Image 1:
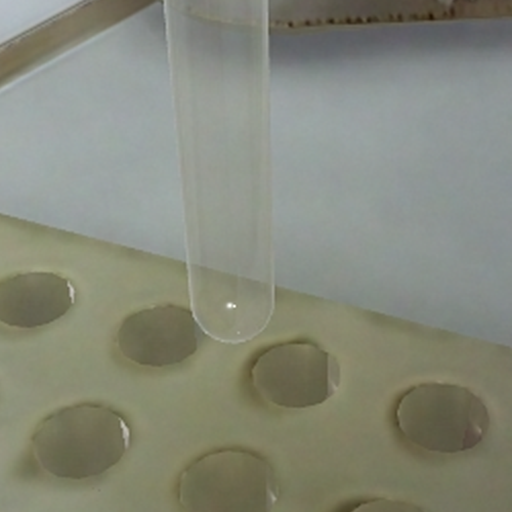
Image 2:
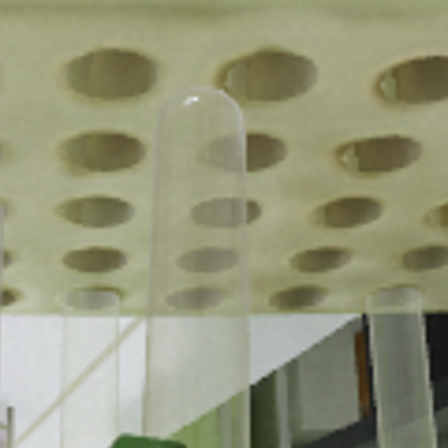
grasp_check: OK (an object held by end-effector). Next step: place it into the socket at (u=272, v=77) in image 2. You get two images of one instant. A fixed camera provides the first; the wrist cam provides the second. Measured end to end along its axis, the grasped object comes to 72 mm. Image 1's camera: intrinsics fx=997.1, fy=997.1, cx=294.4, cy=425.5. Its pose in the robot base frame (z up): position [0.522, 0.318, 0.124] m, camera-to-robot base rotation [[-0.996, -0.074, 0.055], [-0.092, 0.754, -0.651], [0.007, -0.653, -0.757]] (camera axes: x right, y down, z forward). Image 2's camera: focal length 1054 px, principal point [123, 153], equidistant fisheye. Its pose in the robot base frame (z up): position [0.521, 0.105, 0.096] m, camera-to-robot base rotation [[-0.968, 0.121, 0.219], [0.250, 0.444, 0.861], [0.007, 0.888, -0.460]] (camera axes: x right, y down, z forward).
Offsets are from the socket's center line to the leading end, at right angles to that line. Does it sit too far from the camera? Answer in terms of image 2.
No.
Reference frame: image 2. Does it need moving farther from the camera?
Yes.
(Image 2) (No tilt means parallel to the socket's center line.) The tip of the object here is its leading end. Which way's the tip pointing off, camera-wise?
Away from the camera.
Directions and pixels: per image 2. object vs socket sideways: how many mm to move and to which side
9 mm, right
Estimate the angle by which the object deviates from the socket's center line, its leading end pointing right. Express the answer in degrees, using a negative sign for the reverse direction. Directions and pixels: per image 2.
+2
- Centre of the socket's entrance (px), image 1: [296, 374]
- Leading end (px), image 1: [234, 334]
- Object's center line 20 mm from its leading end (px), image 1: [227, 205]
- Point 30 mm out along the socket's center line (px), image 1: [298, 195]
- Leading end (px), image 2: [201, 95]
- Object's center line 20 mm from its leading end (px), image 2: [199, 231]
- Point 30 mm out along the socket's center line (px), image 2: [290, 295]
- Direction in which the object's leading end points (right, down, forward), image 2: [0.05, -0.82, 0.57]
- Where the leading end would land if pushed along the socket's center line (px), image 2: [199, 72]
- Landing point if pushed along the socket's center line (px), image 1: [235, 351]
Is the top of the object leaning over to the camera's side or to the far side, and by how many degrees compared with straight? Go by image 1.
To the far side, 8 degrees.
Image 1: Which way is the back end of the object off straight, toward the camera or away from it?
Away from the camera, by 8°.
